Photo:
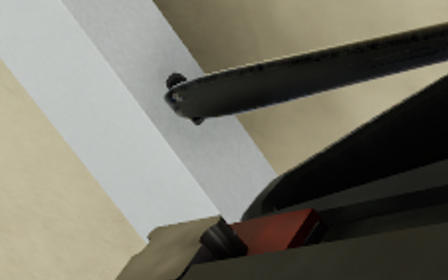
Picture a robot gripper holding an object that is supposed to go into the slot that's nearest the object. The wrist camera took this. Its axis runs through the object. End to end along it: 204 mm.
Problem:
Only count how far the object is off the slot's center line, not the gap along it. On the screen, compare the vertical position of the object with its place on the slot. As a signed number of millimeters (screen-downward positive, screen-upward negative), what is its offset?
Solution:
+2 mm

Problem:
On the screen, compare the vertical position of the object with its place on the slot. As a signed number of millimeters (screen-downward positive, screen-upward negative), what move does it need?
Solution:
-2 mm

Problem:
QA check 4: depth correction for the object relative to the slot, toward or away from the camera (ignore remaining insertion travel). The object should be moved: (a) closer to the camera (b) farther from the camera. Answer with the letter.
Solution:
b

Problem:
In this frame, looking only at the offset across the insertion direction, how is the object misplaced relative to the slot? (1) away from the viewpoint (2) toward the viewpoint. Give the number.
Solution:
2

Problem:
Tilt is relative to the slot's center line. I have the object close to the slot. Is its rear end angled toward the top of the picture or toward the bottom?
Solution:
Top

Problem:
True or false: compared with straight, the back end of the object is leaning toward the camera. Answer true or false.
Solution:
true
